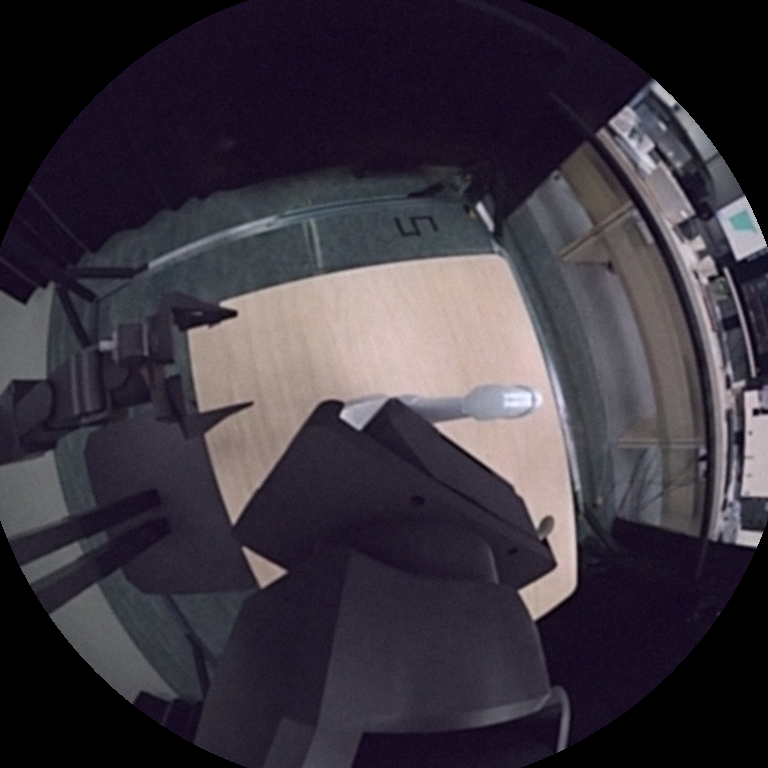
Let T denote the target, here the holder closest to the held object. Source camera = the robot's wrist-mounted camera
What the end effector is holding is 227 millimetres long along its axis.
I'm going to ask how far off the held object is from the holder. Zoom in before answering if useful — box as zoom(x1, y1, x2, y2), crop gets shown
zoom(290, 340, 440, 490)
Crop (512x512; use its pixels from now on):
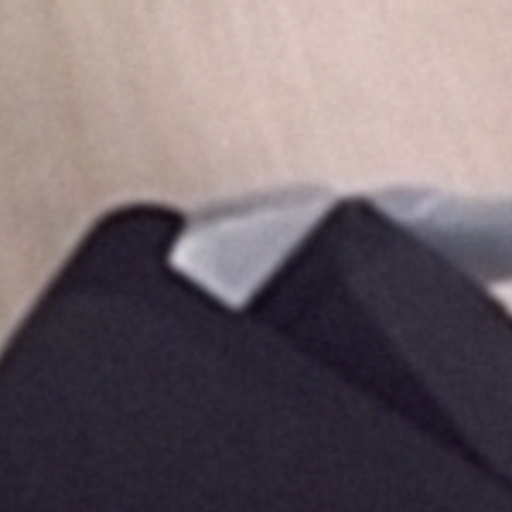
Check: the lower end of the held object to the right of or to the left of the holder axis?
Left
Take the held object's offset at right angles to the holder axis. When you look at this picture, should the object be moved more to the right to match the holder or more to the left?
right
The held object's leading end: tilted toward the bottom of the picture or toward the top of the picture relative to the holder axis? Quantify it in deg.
0.0 degrees
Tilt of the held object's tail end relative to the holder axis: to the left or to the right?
Right
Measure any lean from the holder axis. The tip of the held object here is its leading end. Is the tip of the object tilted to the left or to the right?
The tip is tilted to the left.
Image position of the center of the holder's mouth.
[259, 260]
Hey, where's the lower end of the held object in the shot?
[251, 261]
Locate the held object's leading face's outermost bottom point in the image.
[251, 301]
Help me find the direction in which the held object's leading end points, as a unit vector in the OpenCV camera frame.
[-0.29, 0.13, 0.95]
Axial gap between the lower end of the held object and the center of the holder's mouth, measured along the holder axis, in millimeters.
Hard to tell when looking along the axis: about 0 to 12 mm. A look from the side would help.
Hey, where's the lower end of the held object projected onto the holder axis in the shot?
[260, 260]
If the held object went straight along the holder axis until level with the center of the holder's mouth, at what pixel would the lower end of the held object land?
[250, 261]
